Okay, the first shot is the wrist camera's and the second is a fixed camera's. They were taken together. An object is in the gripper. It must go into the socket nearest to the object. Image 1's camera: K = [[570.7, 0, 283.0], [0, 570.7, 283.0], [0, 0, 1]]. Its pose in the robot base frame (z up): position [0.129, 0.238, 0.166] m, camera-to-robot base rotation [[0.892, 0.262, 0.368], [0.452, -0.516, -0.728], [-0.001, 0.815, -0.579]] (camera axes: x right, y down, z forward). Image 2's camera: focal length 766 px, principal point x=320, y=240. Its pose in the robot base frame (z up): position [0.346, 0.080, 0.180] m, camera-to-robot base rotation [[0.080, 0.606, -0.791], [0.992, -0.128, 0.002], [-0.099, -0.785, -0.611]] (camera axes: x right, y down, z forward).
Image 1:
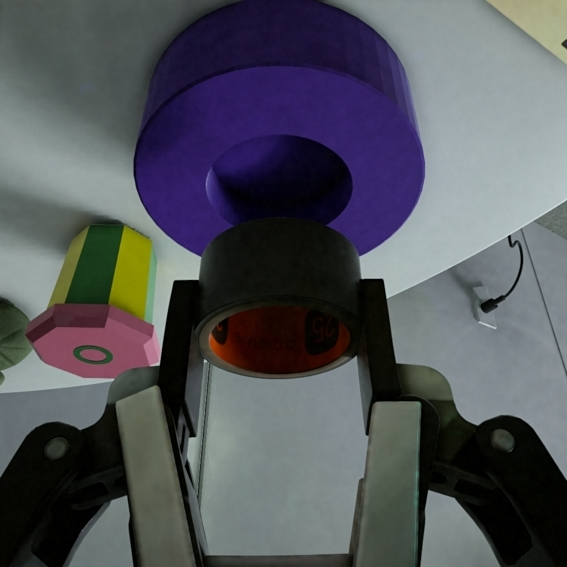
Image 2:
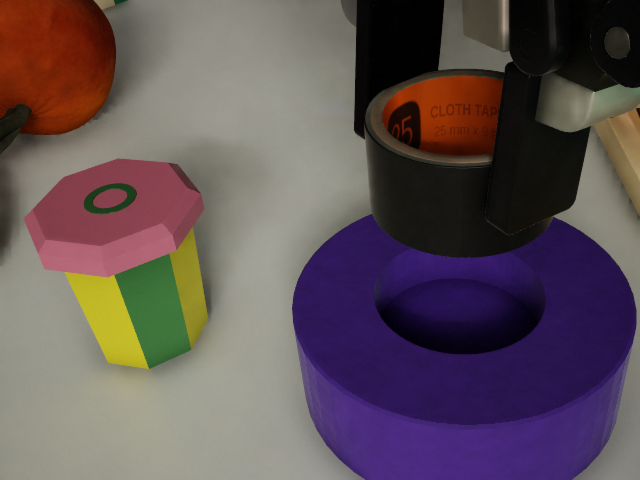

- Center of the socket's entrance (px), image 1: x=279, y=190
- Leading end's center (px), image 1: x=280, y=267
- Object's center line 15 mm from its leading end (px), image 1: x=280, y=310
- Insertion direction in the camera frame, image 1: [0.00, -0.82, 0.58]
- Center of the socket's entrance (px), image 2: x=457, y=292
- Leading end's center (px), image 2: x=460, y=200
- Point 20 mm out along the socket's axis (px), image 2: x=458, y=236
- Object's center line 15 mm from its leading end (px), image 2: x=461, y=150
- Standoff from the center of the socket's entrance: 31.6 mm
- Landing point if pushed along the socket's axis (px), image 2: x=459, y=293
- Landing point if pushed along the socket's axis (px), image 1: x=280, y=190
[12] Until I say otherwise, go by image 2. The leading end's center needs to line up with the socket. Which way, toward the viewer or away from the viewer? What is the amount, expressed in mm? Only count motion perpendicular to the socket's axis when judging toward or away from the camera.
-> 0.2 mm away
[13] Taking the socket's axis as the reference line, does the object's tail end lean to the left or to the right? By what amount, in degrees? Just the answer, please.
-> 0 degrees
